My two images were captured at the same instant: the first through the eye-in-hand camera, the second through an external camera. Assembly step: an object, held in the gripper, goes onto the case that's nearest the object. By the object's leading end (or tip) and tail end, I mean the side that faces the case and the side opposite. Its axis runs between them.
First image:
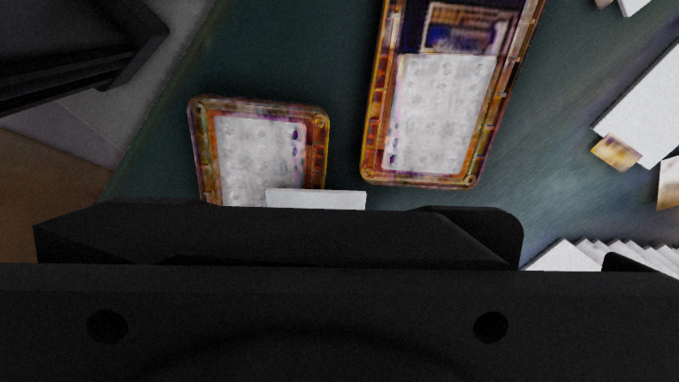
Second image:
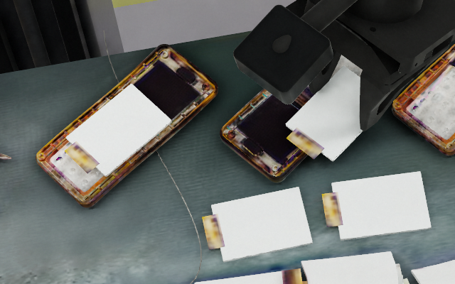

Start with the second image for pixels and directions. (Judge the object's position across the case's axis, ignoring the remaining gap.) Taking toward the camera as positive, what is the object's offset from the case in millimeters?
17 mm

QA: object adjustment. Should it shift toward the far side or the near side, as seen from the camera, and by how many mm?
Far side, 17 mm

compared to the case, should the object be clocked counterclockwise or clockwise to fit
clockwise

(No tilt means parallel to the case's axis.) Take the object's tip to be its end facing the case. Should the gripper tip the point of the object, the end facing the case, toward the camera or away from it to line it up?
Toward the camera

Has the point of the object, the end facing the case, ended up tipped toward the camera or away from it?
Away from it

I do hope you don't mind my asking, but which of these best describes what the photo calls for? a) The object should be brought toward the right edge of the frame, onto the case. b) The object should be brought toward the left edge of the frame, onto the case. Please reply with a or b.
b

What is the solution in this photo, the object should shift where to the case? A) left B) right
A
